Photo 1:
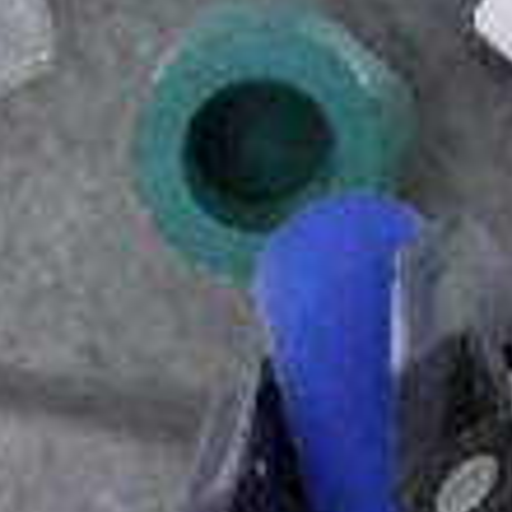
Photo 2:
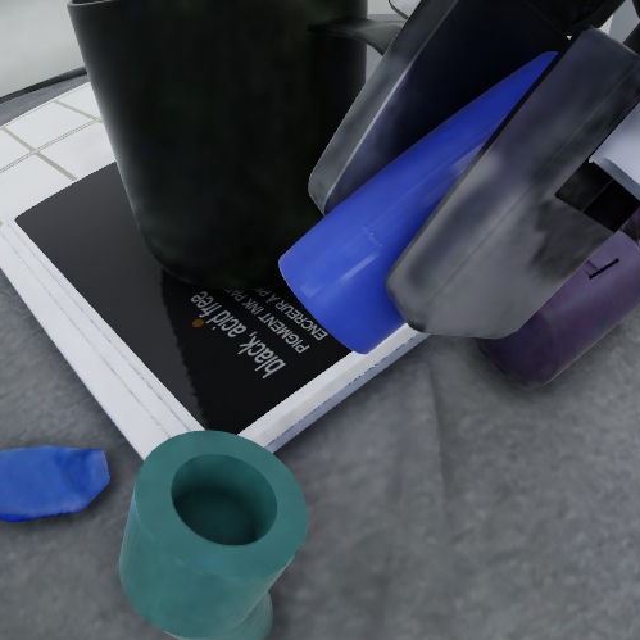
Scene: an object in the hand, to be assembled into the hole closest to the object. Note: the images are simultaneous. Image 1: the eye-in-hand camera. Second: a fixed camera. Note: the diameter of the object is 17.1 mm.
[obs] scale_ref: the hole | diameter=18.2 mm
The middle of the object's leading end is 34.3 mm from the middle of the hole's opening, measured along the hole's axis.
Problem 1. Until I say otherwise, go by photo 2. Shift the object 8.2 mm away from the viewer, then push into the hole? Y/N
No. That move goes the wrong way. Tilt the object's back end 21° to the left and 13° toward the viewer, pivoting on its leading end. Move the object 8.2 mm toward the viewer. Then push it straight in.
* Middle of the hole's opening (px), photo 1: (258, 155)
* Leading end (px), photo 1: (343, 267)
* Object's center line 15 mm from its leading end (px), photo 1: (384, 391)
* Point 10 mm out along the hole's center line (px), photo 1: (257, 180)
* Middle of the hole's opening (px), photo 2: (225, 497)
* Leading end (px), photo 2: (324, 305)
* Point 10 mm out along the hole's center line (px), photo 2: (243, 459)
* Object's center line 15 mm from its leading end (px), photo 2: (411, 232)
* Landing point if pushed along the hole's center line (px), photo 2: (243, 464)
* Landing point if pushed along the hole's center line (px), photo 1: (328, 164)

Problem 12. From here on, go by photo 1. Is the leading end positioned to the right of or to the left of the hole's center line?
Right

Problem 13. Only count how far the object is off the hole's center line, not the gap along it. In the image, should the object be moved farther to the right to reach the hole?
No
